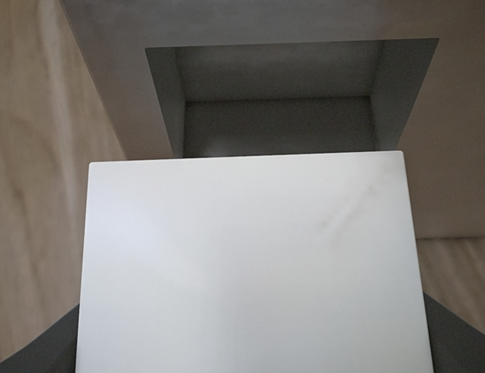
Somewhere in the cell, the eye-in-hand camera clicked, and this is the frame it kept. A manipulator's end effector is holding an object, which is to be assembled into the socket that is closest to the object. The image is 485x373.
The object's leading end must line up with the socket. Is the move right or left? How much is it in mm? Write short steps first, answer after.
Leading end at [248, 203], socket at [286, 126]
Gap along the axis ≈ 19.3 mm
Pushed straight in, it lands at [246, 128]
Its miss has a component of 40.1 px left
Scale that way ≈ 4.36 px/mm
Offset = 40.1 / 4.36 = 9.2 mm
Answer: 9.2 mm right
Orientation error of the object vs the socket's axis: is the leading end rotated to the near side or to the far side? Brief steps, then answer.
If it were straight, the object would be seen about 64° from end-on
It's seen about 72° from end-on
Its back end leans 72 - 64 = 8° to the far side, so its leading end points to the near side
Answer: near side
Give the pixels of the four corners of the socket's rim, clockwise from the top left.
[144, 47], [440, 37], [383, 180], [181, 187]
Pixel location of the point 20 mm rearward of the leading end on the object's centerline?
[251, 297]
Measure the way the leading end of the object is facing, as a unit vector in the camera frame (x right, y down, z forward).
[-0.03, -0.94, 0.33]
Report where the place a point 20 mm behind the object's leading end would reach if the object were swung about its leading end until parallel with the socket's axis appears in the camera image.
[250, 294]
